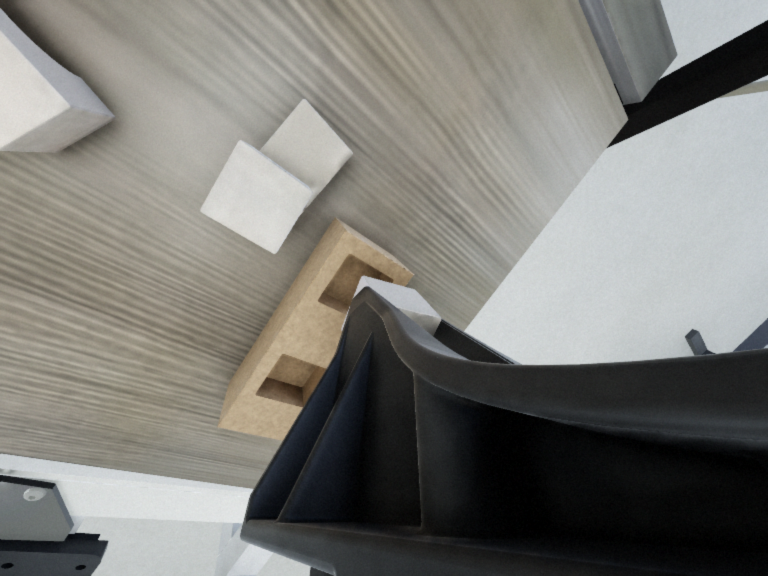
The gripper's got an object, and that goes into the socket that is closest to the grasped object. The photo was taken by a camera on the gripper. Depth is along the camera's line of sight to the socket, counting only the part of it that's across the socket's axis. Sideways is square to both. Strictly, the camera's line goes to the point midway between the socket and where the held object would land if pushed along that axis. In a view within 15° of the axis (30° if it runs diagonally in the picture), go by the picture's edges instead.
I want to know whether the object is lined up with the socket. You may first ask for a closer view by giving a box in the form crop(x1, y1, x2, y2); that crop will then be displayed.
crop(290, 190, 490, 390)
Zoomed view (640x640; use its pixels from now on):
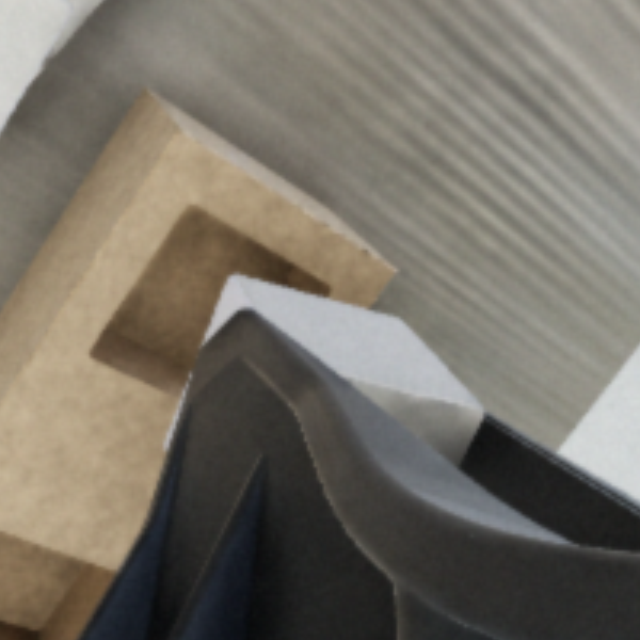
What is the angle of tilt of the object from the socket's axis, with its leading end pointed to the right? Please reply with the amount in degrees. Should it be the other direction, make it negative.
1
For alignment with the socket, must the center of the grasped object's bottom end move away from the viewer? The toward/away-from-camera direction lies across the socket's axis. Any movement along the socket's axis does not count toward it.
no
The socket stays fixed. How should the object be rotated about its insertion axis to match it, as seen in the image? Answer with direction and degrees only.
clockwise 14 degrees
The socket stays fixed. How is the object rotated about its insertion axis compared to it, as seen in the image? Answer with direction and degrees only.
counterclockwise 14 degrees
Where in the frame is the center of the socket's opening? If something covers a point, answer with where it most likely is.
[213, 321]
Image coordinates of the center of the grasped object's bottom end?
[284, 382]
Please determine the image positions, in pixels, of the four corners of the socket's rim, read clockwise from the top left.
[189, 199], [334, 288], [235, 427], [86, 355]
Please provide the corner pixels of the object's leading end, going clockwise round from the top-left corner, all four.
[229, 269], [404, 319], [331, 480], [161, 447]
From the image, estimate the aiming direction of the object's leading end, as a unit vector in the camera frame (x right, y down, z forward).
[-0.28, -0.39, 0.87]
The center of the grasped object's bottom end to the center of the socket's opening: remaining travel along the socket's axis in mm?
17.9 mm
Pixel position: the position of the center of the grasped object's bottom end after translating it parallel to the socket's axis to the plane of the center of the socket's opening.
[254, 333]
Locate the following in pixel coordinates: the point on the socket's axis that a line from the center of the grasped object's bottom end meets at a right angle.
[240, 369]
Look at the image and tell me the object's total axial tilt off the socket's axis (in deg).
1 deg
